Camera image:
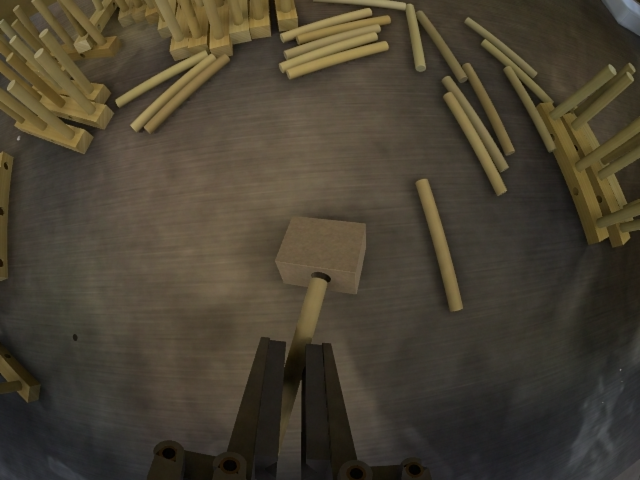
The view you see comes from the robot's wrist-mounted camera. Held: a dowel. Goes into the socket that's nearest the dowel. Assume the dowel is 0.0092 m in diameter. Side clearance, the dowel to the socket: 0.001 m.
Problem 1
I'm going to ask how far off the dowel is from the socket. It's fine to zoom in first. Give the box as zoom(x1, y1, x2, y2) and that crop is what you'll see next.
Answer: zoom(260, 270, 370, 380)
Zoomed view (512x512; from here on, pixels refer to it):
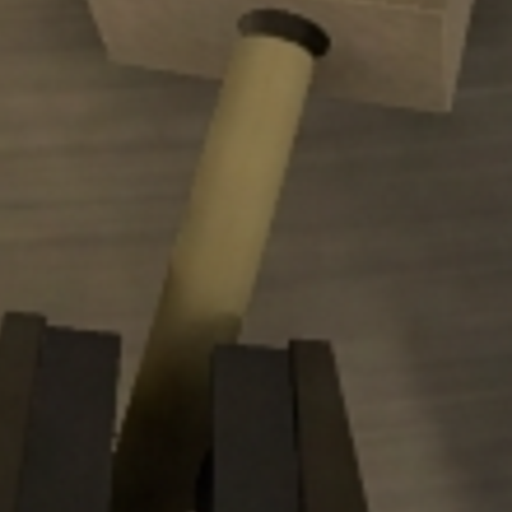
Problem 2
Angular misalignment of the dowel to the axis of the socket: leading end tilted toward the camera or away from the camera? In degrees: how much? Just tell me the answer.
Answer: toward, 8°
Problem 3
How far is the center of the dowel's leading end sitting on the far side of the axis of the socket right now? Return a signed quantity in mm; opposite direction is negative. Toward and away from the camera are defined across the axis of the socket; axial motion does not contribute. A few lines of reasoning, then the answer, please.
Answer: Leading end at (275, 50), socket at (284, 35)
Gap along the axis ≈ 3.7 mm
Pushed straight in, it lands at (283, 23)
Its miss has a component of 10.8 px toward the camera
Scale that way ≈ 4.25 px/mm
Offset = 10.8 / 4.25 = 2.5 mm
Answer: -2.5
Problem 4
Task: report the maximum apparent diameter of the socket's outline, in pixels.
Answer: 95 px
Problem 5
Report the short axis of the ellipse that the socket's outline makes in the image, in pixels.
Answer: 47 px
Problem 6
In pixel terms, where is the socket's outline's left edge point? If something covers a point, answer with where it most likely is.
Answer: (237, 22)
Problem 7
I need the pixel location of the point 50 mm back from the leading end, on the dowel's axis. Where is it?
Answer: (153, 475)
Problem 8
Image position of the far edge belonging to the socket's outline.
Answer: (277, 57)
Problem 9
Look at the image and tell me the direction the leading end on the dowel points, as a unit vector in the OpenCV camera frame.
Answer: [0.25, -0.84, 0.47]
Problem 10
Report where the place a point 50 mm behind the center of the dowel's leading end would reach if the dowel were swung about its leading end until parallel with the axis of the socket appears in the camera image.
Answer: (155, 466)
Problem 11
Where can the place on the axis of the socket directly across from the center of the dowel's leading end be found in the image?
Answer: (276, 61)
